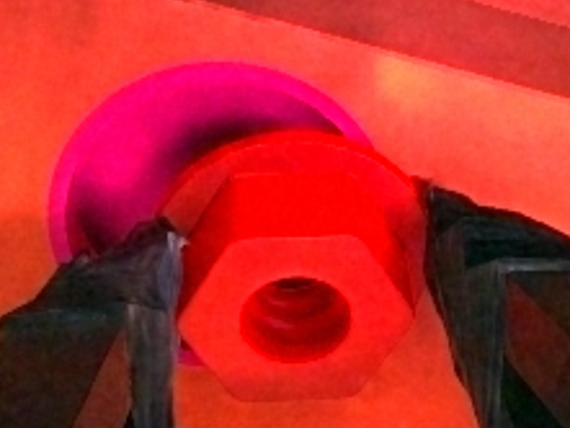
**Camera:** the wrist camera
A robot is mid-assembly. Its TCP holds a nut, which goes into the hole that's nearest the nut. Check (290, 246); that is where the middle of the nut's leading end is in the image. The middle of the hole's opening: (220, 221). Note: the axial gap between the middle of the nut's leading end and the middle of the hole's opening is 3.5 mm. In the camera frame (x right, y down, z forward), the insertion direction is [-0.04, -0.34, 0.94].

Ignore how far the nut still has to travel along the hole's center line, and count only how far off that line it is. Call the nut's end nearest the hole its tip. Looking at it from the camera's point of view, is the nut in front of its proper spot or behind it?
behind
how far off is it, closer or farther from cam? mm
farther, 1.5 mm
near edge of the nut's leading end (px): (294, 127)
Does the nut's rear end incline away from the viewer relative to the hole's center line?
yes
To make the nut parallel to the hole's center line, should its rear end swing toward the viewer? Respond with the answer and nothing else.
yes
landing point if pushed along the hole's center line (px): (290, 232)
